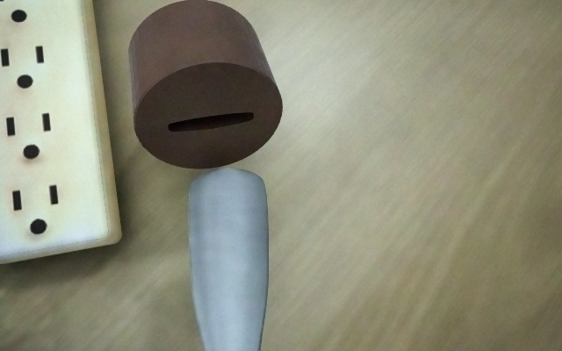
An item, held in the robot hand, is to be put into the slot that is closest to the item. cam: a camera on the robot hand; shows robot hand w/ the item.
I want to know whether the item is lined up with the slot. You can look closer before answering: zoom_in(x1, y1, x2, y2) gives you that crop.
zoom_in(110, 21, 440, 351)
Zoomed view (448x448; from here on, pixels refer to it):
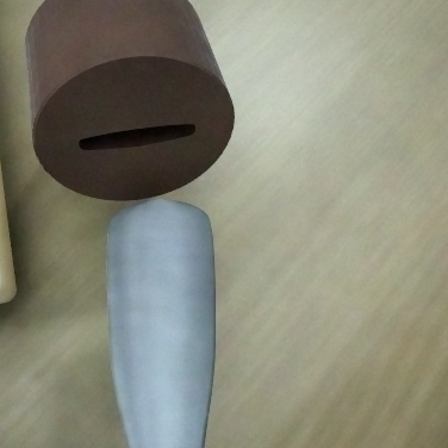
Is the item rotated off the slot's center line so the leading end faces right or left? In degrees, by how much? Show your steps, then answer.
Leading end at [160, 200]
30 mm back along its center line: [161, 320]
If it were straight, that would be at [189, 317]
The difference has a component of 27.5 px left
At about 5.13 px/mm, that's 27.5 / 5.13 = 5.4 mm
Its rear end leans asin(5.4 / 30) = 10° that way, so its leading end points right
Final answer: right, 10°
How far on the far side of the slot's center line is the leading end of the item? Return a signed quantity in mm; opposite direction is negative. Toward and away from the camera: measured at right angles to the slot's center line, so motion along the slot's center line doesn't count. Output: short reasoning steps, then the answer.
Leading end at [160, 200], slot at [138, 137]
Gap along the axis ≈ 10.6 mm
Pushed straight in, it lands at [152, 166]
Its miss has a component of 31.4 px to the far side
Scale that way ≈ 2.97 px/mm
Offset = 31.4 / 2.97 = 10.6 mm
Final answer: +10.6
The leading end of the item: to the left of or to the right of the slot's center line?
right
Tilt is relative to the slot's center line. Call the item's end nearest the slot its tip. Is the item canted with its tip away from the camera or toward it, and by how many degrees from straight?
Tip away from the camera, 2°
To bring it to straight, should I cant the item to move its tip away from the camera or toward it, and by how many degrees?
Tip toward the camera, 2°
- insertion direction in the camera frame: [-0.26, -0.78, 0.57]
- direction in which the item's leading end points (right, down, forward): [-0.09, -0.79, 0.61]
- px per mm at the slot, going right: 4.5
